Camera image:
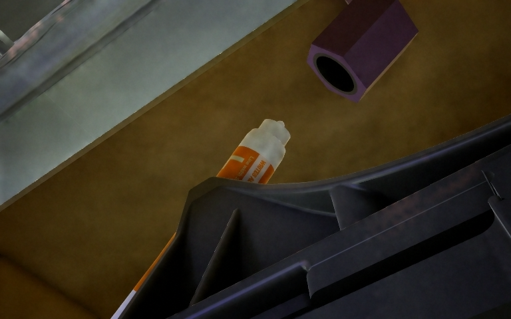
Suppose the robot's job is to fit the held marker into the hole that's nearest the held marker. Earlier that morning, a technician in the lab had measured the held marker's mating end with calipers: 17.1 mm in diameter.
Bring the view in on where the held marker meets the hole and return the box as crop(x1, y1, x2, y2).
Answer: crop(160, 0, 440, 280)
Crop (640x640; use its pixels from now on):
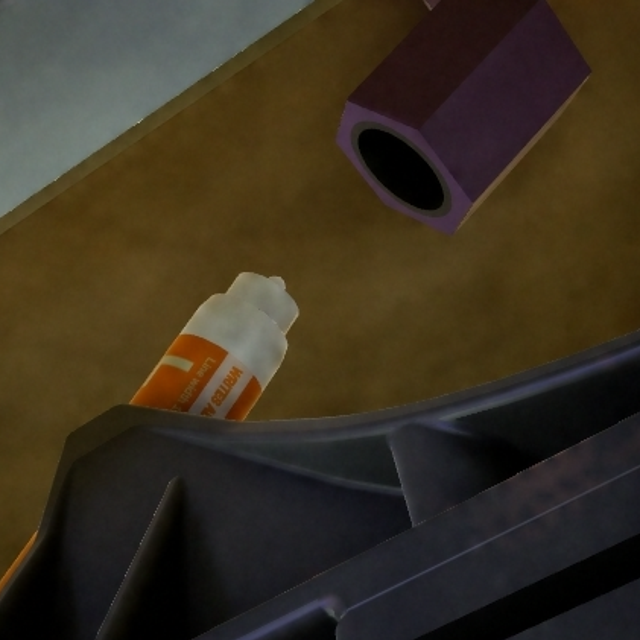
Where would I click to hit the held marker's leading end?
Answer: (280, 278)
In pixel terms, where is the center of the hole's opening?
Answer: (400, 170)
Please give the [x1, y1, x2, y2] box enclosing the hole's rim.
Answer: [358, 128, 443, 210]
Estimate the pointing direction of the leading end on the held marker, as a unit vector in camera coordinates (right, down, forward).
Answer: [0.54, -0.77, 0.33]
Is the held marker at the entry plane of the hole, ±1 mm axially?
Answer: no
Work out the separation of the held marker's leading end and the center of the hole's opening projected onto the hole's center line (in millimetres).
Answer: 35.1
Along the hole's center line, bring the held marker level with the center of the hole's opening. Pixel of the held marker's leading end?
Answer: (407, 141)
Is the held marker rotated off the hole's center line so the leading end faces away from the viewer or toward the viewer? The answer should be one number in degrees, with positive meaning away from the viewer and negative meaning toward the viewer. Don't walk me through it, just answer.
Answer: 9
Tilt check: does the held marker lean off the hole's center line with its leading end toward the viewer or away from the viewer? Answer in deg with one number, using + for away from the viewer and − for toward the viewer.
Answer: 9
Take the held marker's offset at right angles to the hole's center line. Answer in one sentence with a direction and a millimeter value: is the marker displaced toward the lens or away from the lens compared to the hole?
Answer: It is displaced 10.9 mm toward the lens.
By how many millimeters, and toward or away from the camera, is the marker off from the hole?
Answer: 10.9 mm toward the camera.
